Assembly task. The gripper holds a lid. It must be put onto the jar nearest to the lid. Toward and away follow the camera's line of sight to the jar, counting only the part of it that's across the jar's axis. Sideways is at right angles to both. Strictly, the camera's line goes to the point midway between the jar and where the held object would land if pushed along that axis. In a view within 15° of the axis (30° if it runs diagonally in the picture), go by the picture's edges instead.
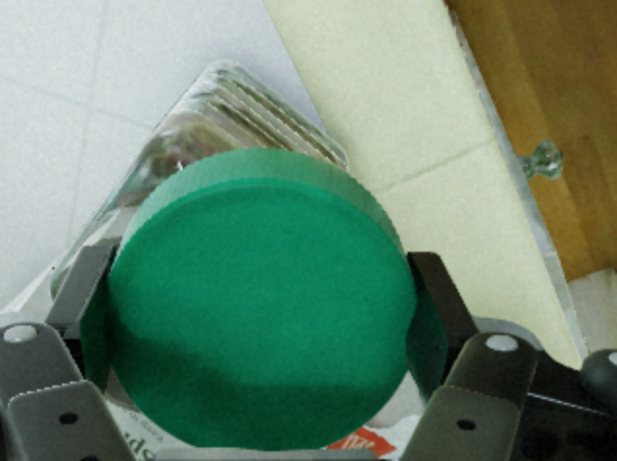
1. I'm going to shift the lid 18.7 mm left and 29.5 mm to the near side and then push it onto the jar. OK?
Not yet. That move goes the wrong way. Tilt the lid's rear end 6° left and 8° to the far side, pivoting on its leading end. Shift the lid 18.7 mm left and 29.5 mm to the far side. Then push it straight on.
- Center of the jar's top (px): [163, 334]
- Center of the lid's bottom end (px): [262, 290]
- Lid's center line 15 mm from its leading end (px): [262, 320]
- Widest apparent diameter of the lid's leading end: 290 px
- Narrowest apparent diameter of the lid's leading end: 261 px
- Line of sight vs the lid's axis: 25°
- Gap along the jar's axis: 9.7 mm
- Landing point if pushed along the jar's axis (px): [268, 269]
